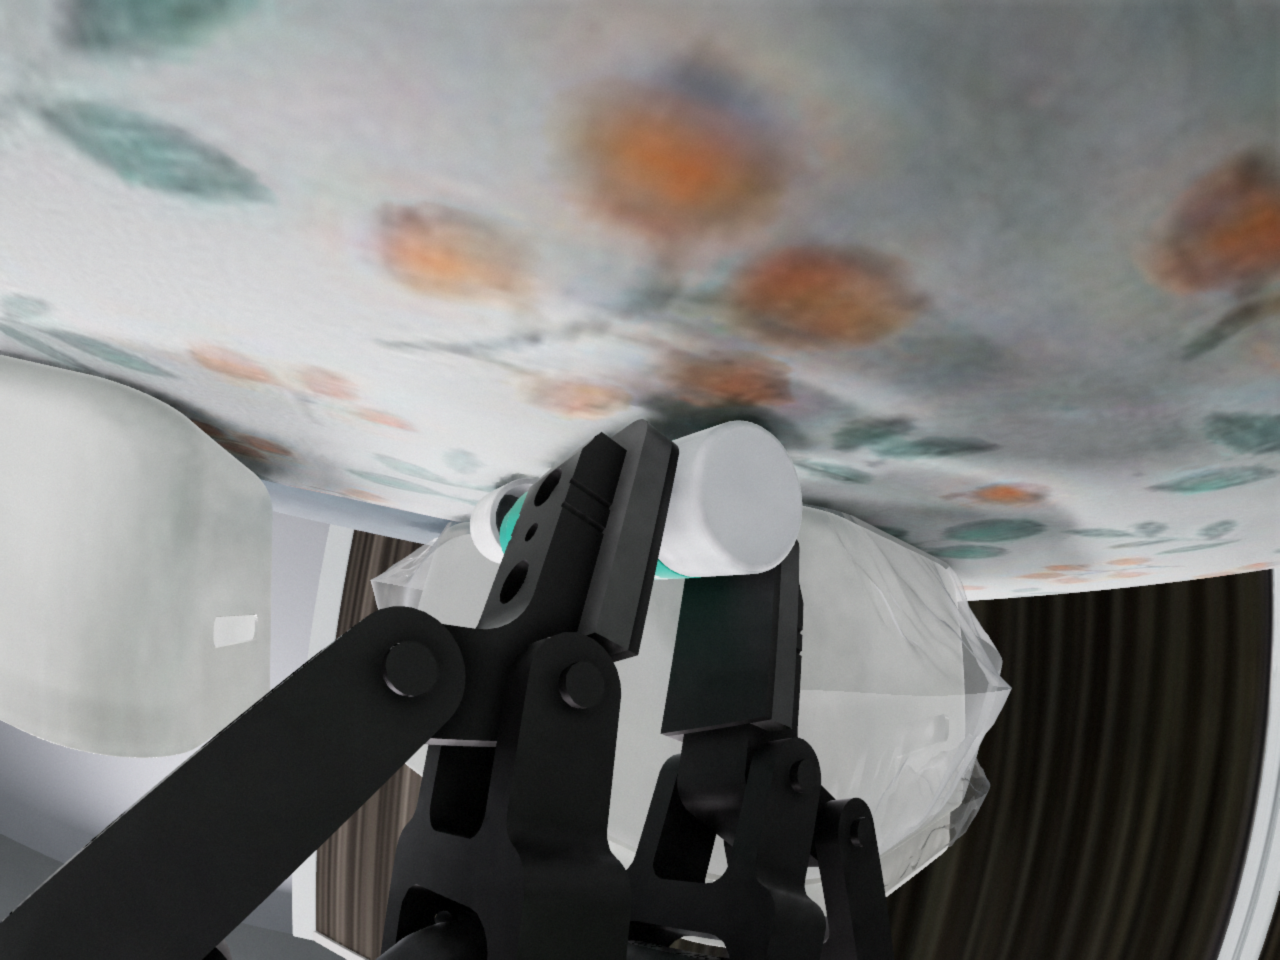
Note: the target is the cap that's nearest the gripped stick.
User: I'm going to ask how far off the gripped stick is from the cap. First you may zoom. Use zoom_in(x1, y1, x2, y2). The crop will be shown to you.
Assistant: zoom_in(410, 420, 640, 650)
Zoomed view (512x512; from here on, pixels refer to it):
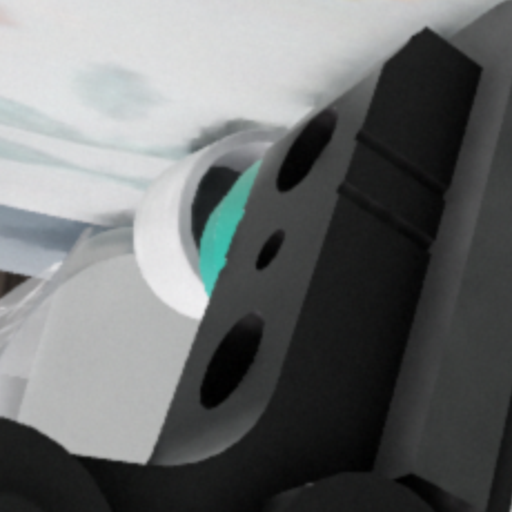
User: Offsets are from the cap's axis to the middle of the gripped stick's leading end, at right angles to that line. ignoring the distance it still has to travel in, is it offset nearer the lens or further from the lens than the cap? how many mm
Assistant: nearer the lens, 5.7 mm
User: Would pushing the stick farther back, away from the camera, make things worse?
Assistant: No
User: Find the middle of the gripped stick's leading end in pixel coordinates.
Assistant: (275, 261)
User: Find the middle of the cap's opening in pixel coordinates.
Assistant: (268, 221)
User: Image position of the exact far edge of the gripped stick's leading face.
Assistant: (345, 242)
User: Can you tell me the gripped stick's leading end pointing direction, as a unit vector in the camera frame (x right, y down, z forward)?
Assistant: [-0.57, 0.16, 0.81]
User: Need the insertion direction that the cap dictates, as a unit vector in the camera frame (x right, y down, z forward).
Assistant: [-0.49, 0.16, 0.86]
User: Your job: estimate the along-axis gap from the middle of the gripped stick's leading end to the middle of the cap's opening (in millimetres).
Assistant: 14.4
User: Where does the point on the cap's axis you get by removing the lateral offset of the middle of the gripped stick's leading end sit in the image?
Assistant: (308, 209)
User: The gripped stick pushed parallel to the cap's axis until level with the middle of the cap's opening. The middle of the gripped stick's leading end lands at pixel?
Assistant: (237, 269)
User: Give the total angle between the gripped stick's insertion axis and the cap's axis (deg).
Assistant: 5
